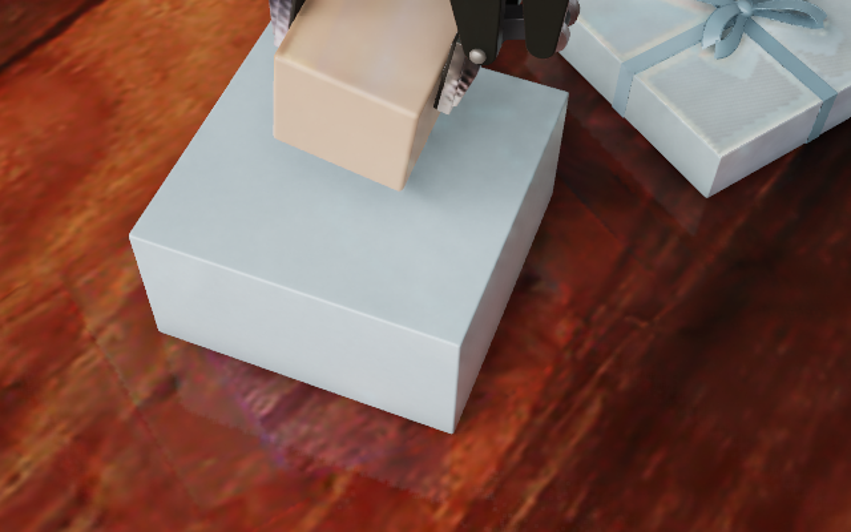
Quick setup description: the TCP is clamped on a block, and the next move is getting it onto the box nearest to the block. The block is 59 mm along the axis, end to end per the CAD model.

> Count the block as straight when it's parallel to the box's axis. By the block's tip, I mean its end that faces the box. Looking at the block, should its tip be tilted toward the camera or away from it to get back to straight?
toward
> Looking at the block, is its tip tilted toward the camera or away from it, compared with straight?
away
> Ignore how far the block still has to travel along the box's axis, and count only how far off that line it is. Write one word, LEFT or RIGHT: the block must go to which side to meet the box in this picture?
LEFT
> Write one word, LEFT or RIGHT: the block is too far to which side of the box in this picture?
RIGHT
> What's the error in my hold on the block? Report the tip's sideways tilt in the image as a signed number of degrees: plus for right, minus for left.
-5°
